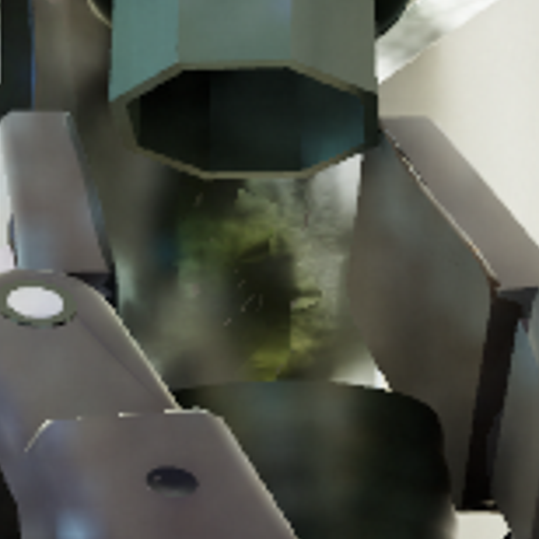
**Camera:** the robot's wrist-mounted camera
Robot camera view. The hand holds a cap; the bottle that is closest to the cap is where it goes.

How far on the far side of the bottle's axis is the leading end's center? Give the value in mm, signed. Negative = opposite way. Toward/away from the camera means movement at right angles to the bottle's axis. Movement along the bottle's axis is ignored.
4
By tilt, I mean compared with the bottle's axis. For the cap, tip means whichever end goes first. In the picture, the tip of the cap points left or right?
left
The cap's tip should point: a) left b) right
b
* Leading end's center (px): [255, 435]
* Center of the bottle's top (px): [246, 123]
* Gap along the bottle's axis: 28 mm
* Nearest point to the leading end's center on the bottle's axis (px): [245, 420]
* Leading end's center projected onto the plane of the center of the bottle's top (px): [255, 143]
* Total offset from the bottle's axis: 4 mm
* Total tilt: 6°
